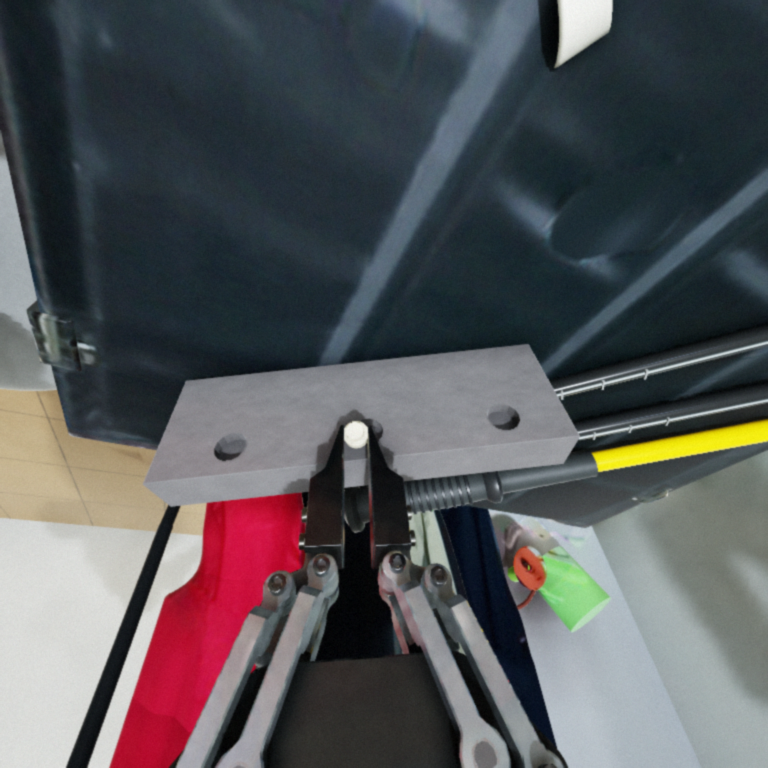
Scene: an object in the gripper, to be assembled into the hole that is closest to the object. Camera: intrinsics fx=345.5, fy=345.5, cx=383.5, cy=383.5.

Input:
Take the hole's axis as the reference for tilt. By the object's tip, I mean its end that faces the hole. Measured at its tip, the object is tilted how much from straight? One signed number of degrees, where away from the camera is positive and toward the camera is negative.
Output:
+18.7°
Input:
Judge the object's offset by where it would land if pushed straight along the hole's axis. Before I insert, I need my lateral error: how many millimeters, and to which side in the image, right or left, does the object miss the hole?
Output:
5.2 mm, left
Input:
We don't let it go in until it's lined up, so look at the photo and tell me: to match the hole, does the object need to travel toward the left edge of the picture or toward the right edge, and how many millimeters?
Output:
Toward the right edge, 5.2 mm
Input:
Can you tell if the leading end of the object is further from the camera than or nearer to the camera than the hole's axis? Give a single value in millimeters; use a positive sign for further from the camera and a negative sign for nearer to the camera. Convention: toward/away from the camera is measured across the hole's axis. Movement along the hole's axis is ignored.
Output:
-4.5
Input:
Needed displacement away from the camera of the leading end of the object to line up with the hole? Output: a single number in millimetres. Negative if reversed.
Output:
4.5
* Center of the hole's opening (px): (367, 431)
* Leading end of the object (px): (357, 436)
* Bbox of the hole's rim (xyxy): [351, 418, 383, 445]
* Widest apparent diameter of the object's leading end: 25 px
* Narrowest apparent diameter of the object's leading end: 24 px
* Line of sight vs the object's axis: 16.5°
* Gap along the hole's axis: 4.2 mm
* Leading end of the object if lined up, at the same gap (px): (366, 426)
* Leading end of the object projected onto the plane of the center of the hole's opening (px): (358, 441)
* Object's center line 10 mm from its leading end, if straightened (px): (354, 424)
